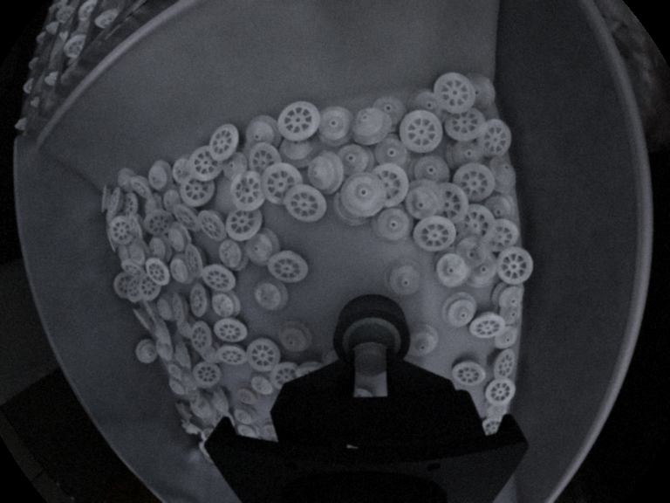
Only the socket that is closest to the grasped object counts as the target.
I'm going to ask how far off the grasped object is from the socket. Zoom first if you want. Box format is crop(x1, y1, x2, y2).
crop(320, 300, 420, 400)
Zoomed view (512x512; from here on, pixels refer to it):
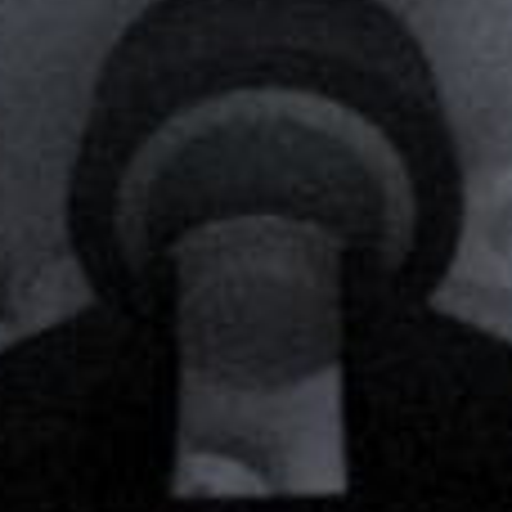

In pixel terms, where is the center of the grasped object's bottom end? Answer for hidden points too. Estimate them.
(260, 295)

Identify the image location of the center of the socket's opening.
(265, 222)

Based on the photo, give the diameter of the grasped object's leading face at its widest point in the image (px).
225 px

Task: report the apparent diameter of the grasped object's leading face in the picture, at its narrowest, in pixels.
163 px

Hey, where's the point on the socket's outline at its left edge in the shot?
(144, 220)

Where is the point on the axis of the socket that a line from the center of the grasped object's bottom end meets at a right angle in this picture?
(264, 250)

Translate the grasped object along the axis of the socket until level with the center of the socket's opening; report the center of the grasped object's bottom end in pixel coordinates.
(260, 266)

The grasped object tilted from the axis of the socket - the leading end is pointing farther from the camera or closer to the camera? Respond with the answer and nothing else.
closer

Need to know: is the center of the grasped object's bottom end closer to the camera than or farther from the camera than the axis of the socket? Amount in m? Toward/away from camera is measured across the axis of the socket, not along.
farther, 0.0069 m

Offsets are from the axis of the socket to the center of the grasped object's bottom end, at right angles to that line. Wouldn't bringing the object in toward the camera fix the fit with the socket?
Yes
